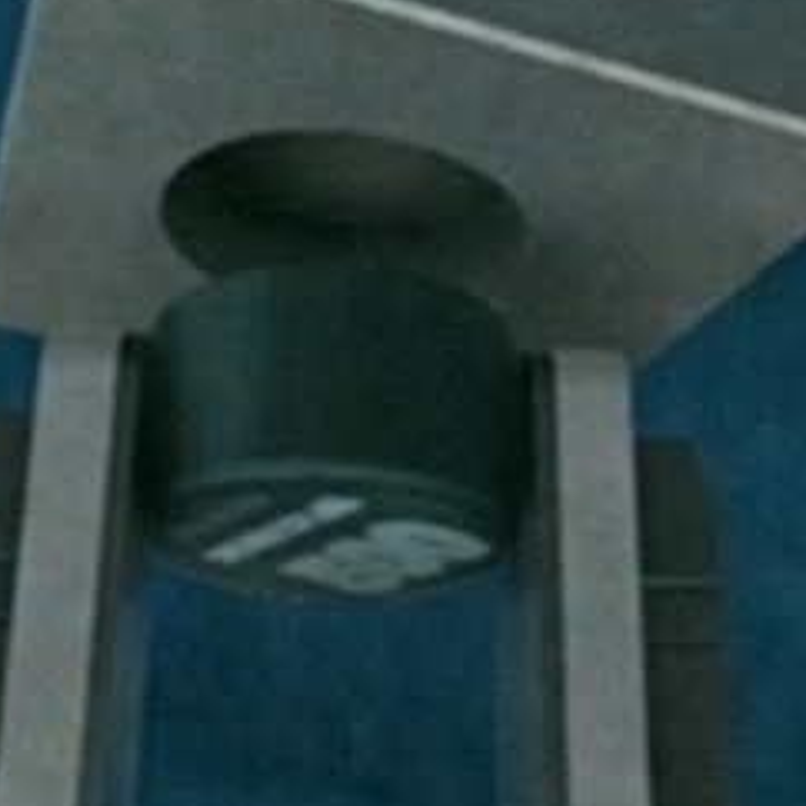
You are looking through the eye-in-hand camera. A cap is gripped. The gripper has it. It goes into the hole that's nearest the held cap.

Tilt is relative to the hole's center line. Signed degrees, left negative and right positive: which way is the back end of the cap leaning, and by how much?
+4.0°
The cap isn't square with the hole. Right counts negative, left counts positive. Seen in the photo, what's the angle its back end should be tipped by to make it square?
4.0°
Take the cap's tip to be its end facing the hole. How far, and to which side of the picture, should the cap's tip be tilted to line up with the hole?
4.0° to the right
